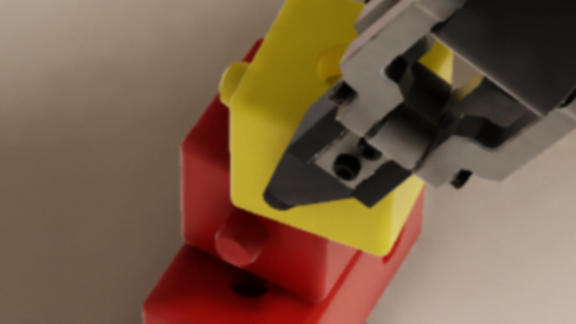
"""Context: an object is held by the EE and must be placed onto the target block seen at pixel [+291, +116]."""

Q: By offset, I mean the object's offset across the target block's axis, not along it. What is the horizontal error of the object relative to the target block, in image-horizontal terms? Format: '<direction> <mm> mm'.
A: right 10.1 mm

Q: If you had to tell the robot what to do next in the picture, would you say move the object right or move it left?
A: I'd say move it left.

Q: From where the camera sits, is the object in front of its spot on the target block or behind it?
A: in front

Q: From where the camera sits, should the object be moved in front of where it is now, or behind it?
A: behind

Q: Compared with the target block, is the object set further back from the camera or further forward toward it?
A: Further forward

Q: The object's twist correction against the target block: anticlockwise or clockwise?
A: The twist correction is clockwise.
